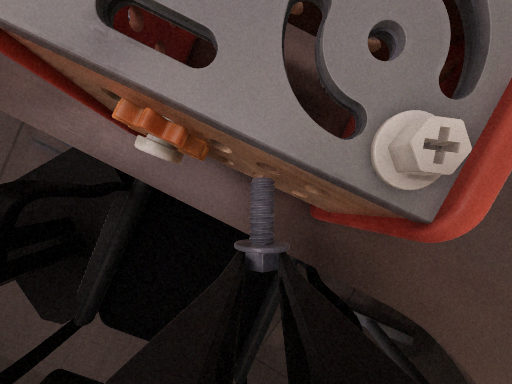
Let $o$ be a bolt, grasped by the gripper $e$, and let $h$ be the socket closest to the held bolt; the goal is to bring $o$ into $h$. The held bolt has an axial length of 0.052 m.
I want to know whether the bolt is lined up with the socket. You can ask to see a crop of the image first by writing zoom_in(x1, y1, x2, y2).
zoom_in(200, 120, 370, 290)
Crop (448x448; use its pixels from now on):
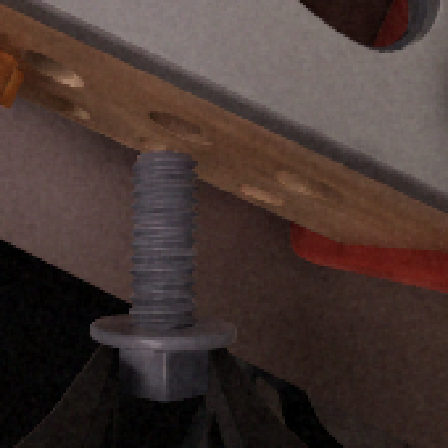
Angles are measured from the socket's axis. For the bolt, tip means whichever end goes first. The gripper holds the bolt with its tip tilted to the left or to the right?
The tip is tilted to the left.
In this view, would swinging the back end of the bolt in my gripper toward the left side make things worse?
No
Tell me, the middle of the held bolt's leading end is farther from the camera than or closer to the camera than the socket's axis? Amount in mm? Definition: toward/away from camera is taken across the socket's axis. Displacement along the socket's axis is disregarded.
Can't tell exactly from this view: probably between 6.0 mm closer and 5.0 mm farther. I'd look again from closer, or from another side.
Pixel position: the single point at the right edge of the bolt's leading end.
x=197, y=157
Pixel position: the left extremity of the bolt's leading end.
x=136, y=155
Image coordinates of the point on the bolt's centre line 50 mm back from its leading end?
x=164, y=376
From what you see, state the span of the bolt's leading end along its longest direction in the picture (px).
60 px
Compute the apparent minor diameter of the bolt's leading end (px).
12 px
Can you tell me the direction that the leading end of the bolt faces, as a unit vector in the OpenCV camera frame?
[0.02, -0.99, 0.13]
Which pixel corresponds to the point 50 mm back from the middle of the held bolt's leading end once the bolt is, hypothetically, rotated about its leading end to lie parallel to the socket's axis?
x=78, y=355
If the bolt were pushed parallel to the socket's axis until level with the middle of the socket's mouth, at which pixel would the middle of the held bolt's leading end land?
x=181, y=124
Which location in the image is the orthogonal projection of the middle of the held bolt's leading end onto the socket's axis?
x=167, y=159
